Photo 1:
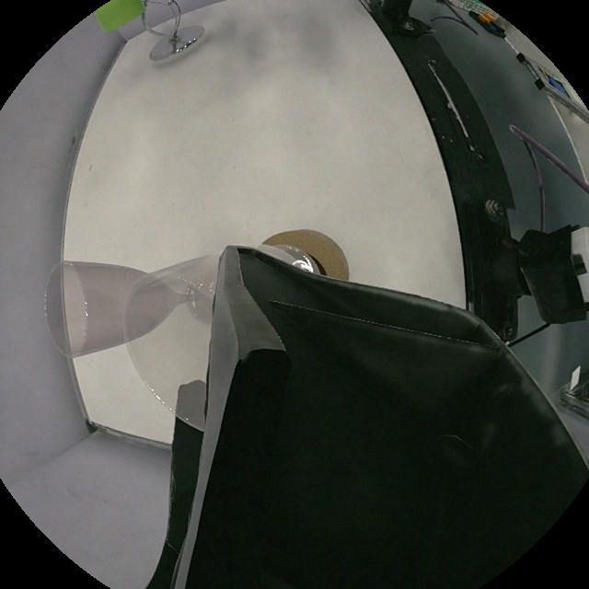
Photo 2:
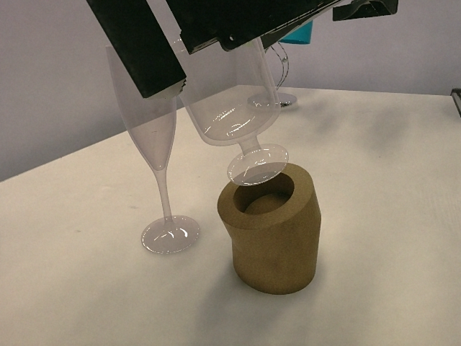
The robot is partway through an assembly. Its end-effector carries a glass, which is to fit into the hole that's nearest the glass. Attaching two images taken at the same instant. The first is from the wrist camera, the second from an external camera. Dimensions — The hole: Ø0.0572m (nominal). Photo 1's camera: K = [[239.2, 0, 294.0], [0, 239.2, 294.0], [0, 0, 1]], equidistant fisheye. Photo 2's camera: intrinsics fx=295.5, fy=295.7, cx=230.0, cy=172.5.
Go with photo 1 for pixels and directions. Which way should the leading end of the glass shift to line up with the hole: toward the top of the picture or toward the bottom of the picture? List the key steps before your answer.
Leading end at (284, 282), hole at (294, 284)
Gap along the axis ≈ 23.8 mm
Pushed straight in, it lands at (292, 275)
Its miss has a component of 8.9 px toward the top of the picture
Scale that way ≈ 1.16 px/mm
Offset = 8.9 / 1.16 = 7.7 mm
=> Down
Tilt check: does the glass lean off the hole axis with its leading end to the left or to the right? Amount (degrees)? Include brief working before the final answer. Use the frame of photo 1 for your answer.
Leading end at (284, 282)
50 mm back along its center line: (257, 305)
If it were straight, that would be at (258, 304)
The difference has a component of 1.6 px to the left
At about 1.66 px/mm, that's 1.6 / 1.66 = 1.0 mm
Its rear end leans asin(1.0 / 50) = 1° that way, so its leading end points to the right
=> Right, 1°
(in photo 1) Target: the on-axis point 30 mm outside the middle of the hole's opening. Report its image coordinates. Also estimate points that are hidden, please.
(284, 294)
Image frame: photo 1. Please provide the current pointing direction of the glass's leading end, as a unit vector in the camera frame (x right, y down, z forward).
[0.27, -0.30, 0.91]
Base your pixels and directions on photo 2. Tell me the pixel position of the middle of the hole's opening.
(262, 191)
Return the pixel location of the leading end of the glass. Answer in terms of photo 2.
(257, 165)
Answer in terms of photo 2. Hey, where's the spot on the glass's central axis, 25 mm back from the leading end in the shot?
(248, 142)
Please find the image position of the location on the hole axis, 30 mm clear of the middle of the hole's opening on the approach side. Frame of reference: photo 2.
(252, 165)
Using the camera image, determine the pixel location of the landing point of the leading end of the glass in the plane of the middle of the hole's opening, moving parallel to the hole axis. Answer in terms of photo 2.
(265, 185)
